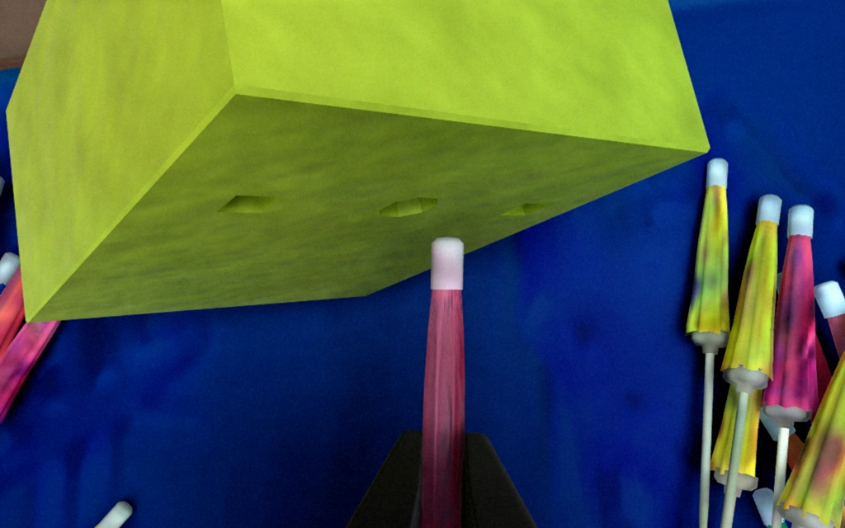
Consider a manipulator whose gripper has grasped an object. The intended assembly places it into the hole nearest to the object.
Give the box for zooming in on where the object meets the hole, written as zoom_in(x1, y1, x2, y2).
zoom_in(300, 170, 590, 460)
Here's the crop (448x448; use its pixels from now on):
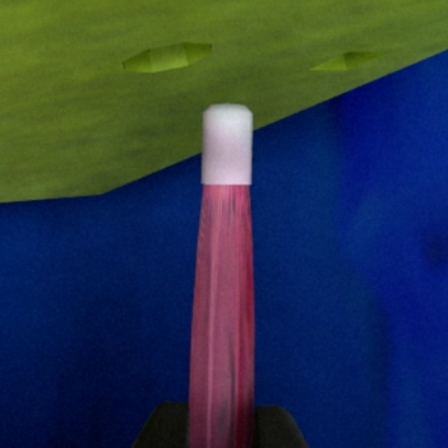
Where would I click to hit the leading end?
(228, 103)
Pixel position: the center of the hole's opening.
(167, 57)
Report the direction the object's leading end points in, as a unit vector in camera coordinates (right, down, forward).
[0.02, -1.00, 0.01]
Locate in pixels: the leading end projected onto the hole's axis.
(178, 108)
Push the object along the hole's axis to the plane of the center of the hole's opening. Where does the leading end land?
(217, 53)
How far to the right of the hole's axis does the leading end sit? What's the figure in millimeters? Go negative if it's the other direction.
5.1
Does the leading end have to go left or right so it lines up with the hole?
Left
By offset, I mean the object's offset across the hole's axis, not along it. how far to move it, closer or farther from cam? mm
closer, 2.2 mm
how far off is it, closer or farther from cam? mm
farther, 2.2 mm
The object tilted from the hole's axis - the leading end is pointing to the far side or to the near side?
Near side
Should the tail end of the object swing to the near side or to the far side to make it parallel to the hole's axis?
Near side
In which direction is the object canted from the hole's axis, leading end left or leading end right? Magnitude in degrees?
13 degrees right
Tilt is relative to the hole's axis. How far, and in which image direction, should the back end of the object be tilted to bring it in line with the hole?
13° to the right
